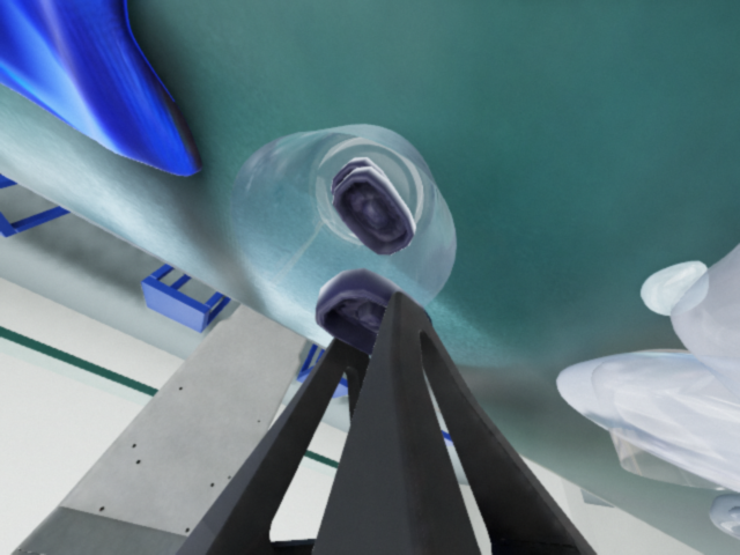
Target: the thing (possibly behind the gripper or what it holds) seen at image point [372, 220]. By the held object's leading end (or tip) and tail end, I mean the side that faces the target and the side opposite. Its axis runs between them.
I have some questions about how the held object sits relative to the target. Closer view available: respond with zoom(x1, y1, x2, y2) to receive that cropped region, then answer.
zoom(220, 140, 480, 400)
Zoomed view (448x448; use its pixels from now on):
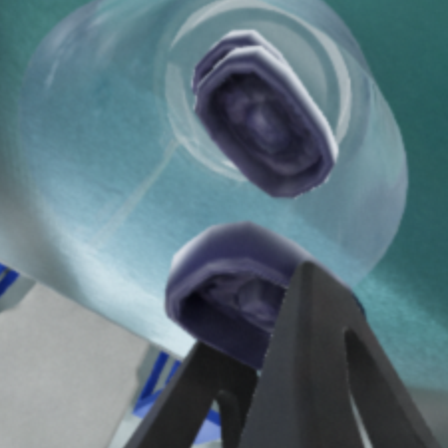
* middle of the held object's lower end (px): (271, 287)
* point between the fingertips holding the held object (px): (270, 308)
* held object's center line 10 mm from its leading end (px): (271, 321)
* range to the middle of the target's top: 12.4 cm
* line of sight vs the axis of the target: 32°
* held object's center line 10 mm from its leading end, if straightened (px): (262, 320)
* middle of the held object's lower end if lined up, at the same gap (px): (217, 239)
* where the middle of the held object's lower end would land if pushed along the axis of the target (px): (301, 179)
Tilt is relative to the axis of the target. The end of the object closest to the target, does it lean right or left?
It leans left.
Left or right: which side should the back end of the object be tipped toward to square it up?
Left
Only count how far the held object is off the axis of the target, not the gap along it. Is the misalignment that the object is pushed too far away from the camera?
Yes
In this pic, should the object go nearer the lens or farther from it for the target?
Nearer
